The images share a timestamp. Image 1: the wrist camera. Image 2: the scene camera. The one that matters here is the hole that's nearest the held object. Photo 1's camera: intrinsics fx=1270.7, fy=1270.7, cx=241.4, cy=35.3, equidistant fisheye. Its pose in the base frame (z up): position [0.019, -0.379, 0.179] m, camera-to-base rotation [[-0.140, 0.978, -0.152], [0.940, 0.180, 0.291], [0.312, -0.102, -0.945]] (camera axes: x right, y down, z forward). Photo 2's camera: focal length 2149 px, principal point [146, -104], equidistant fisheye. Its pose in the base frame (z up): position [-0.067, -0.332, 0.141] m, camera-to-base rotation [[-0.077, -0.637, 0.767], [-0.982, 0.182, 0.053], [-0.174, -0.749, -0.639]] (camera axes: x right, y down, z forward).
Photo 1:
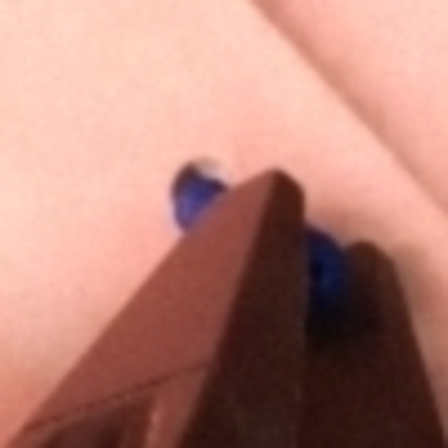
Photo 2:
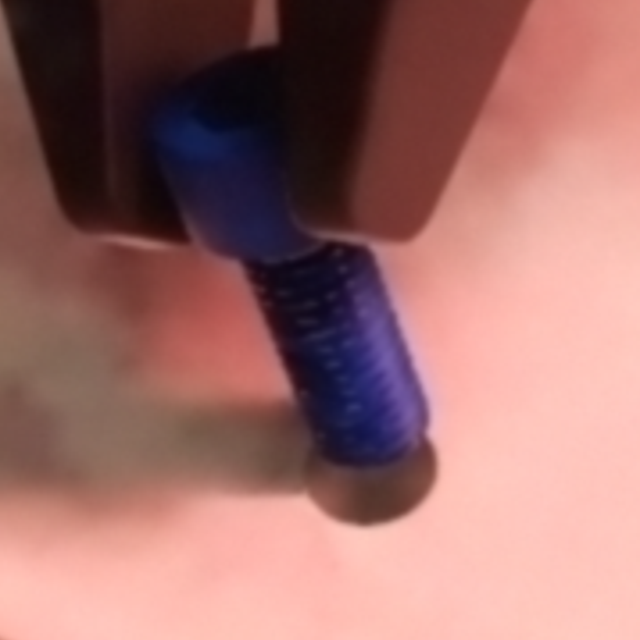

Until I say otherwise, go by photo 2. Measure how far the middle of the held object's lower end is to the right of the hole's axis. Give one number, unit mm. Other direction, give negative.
1
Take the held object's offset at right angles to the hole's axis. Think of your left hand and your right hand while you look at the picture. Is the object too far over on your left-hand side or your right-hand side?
It's too far over on the right-hand side.
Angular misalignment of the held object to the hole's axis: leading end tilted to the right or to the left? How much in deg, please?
8.7 degrees right
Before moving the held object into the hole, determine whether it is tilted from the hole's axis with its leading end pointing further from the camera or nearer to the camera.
Nearer
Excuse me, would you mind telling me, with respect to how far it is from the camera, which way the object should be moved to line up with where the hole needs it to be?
Nearer the camera
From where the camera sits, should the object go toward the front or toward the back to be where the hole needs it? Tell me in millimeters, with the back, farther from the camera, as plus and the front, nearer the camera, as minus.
-2 mm
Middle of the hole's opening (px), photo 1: [205, 193]
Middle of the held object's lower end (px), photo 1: [202, 205]
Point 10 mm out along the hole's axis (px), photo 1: [229, 194]
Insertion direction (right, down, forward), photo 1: [-0.31, 0.10, 0.94]
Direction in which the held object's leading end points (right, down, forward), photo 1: [-0.40, -0.19, 0.90]
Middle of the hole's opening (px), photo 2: [369, 468]
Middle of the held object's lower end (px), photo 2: [374, 432]
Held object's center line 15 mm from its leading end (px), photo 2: [308, 261]
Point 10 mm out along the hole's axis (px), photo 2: [354, 383]
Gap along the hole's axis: 2 mm
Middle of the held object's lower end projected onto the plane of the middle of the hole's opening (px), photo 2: [376, 446]
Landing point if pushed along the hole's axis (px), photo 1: [198, 205]
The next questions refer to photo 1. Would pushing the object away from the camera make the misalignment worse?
No
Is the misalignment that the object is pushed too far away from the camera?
No
